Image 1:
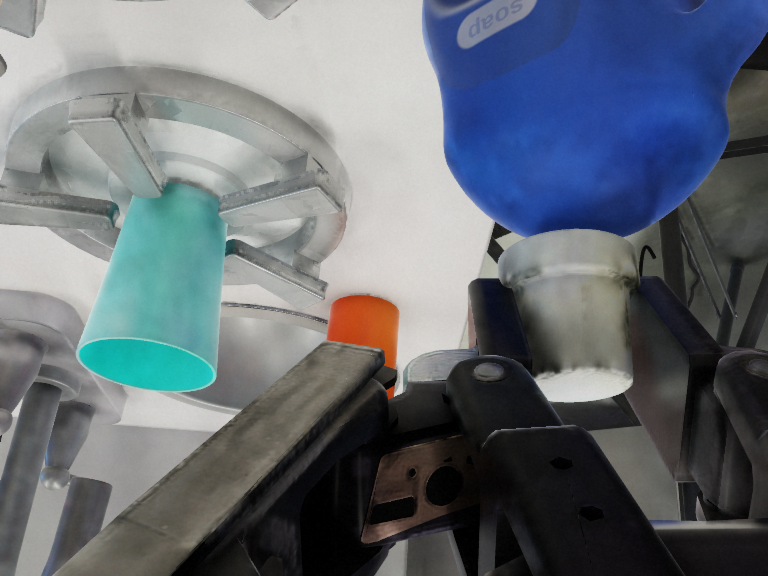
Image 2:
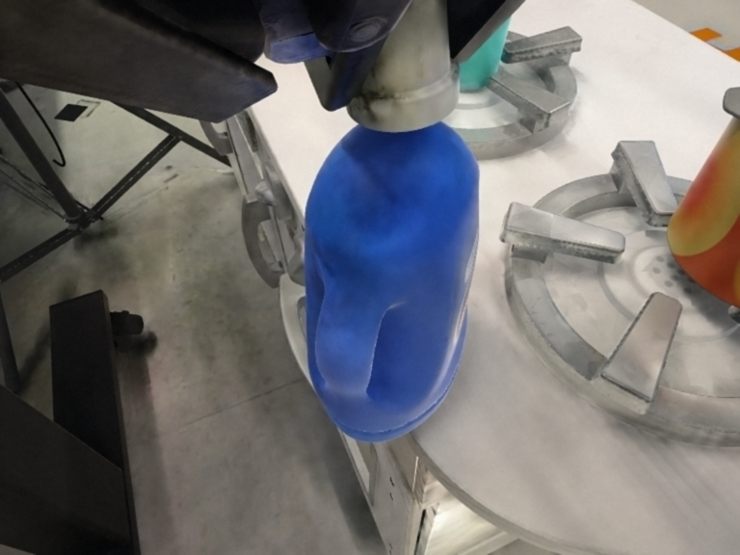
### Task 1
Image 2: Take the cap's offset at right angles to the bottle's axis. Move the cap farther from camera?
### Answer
No
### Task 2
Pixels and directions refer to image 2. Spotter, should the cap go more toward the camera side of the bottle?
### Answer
Yes
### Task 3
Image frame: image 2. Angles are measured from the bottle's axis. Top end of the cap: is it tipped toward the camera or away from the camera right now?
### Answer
away
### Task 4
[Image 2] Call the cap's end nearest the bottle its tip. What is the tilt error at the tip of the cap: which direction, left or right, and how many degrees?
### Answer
Right, 5°
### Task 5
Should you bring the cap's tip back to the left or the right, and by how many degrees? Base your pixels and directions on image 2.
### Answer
The left, 5°
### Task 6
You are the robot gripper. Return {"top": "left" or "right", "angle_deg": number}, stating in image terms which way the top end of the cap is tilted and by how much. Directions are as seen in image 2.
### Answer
{"top": "left", "angle_deg": 5}
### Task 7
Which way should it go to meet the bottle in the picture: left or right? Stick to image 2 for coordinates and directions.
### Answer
Left
